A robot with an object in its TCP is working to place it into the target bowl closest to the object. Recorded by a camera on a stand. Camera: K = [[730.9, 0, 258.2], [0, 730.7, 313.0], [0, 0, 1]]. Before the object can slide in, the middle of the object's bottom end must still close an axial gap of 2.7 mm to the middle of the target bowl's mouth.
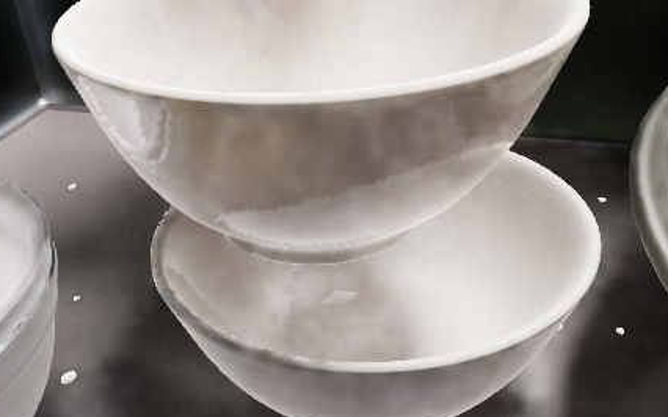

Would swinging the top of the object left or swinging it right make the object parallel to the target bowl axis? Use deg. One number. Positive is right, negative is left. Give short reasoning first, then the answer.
Leading end at [317, 211]
50 mm back along its center line: [312, 15]
If it were straight, that would be at [306, 15]
The difference has a component of 6.1 px right
At about 4.5 px/mm, that's 6.1 / 4.5 = 1.4 mm
Its top leans asin(1.4 / 50) = 2° that way, so its leading end points left
=> -2

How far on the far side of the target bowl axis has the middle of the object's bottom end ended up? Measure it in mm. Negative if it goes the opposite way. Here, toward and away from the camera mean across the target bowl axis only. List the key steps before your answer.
Leading end at [317, 211], target bowl at [365, 222]
Gap along the axis ≈ 2.7 mm
Pushed straight in, it lands at [318, 219]
Its miss has a component of 4.8 px away from the camera
Scale that way ≈ 1.96 px/mm
Offset = 4.8 / 1.96 = 2.4 mm
=> 2.4

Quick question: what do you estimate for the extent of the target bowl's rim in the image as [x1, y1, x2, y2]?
[159, 133, 590, 360]

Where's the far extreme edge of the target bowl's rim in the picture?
[357, 133]

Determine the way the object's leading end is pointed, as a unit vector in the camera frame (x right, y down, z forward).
[0.07, 0.79, 0.61]

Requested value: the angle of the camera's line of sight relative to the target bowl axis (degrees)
59°

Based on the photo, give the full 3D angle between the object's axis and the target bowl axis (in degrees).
2°
